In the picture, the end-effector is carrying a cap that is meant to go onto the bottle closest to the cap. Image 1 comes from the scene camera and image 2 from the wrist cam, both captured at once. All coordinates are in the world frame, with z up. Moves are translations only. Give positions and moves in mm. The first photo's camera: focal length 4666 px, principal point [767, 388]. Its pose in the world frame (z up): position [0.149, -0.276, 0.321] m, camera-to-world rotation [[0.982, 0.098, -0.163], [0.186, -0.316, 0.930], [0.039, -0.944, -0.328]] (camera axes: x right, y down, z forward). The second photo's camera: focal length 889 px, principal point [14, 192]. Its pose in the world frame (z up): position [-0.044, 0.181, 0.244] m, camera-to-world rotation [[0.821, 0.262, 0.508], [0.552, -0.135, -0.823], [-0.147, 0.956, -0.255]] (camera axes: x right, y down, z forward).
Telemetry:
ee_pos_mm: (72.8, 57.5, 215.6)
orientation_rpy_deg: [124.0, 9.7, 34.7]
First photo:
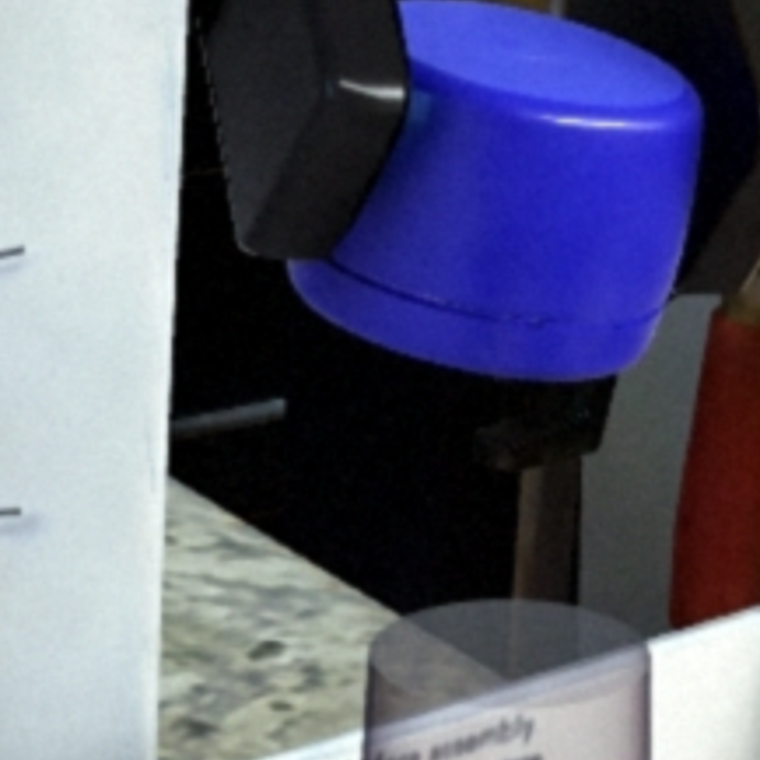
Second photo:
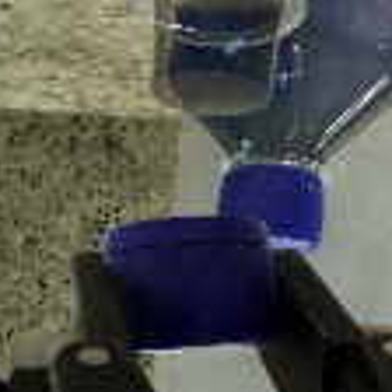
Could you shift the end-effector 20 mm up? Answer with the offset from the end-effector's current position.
(0.0, 0.0, 20.0)
